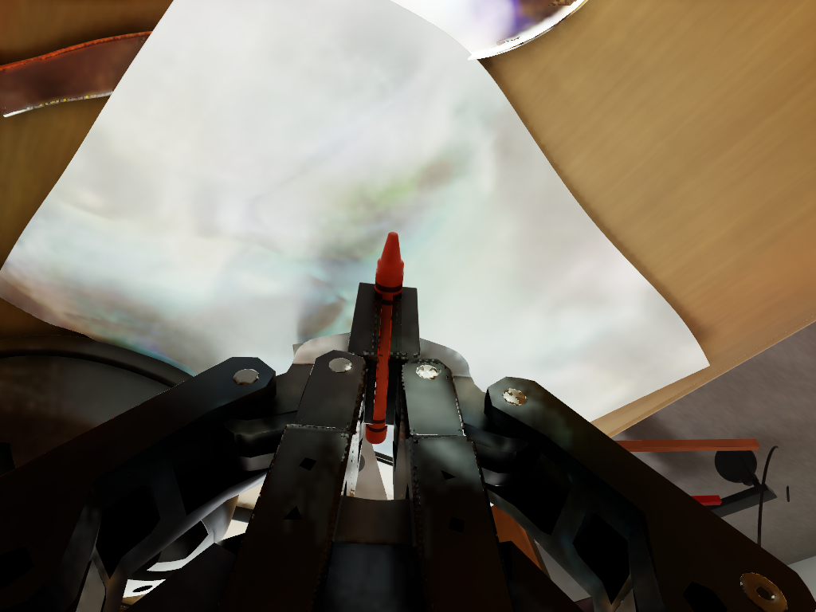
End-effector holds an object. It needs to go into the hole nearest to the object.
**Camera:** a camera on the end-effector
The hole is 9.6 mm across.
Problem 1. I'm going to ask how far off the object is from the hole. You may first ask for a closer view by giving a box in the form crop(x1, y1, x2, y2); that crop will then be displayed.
crop(300, 360, 440, 500)
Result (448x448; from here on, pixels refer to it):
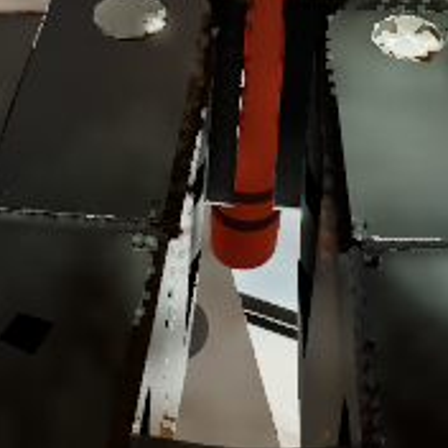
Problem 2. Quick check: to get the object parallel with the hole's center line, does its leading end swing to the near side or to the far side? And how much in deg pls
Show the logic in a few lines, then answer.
If it were straight, the object would be seen about 35° from end-on
It's seen about 41° from end-on
Its back end leans 41 - 35 = 6° to the far side, so its leading end points to the near side
Final answer: 6° to the far side
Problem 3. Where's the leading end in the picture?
(243, 245)
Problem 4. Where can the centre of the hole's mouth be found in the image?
(169, 328)
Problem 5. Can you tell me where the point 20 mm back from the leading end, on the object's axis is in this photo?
(253, 120)
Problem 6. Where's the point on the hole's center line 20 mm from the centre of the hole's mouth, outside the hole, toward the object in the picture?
(173, 230)
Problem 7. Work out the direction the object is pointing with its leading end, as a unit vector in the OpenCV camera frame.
[-0.10, 0.83, 0.55]
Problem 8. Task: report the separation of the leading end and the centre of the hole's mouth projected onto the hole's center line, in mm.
18.0
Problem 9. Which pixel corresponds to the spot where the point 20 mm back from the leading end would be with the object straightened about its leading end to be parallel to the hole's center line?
(252, 134)
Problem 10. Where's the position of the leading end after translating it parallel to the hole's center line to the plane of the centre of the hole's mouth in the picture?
(235, 332)
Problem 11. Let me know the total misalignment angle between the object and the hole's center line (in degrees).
6
